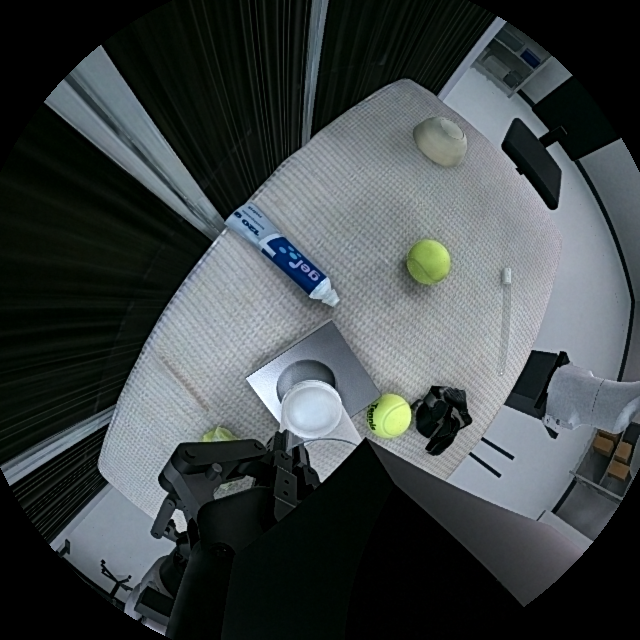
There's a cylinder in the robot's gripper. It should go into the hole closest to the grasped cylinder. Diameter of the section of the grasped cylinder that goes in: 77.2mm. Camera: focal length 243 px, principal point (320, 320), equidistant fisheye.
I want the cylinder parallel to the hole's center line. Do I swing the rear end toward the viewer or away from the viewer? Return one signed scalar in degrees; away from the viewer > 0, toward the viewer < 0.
-1
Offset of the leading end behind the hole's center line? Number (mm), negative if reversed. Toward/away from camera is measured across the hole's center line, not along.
23.1
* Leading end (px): (311, 408)
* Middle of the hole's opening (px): (307, 389)
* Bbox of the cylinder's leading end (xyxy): [280, 379, 341, 434]
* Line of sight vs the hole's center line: 18°
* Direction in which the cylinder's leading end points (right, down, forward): [-0.10, -0.04, 0.99]
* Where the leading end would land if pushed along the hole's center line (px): (311, 406)
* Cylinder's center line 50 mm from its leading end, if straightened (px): (314, 425)
